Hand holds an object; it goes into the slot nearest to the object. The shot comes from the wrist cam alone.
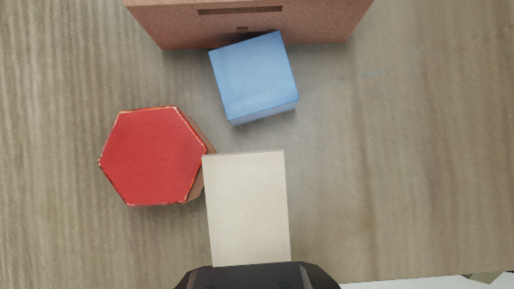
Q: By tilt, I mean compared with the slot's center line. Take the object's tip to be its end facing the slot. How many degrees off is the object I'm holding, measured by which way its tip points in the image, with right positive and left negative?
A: -3.3°

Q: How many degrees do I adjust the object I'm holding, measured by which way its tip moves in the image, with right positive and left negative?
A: 3.3°

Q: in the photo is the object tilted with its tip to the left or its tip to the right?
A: left

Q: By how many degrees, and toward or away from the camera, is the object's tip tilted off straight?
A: 17.8 degrees, toward the camera.

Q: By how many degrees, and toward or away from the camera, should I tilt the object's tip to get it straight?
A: 17.8 degrees, away from the camera.
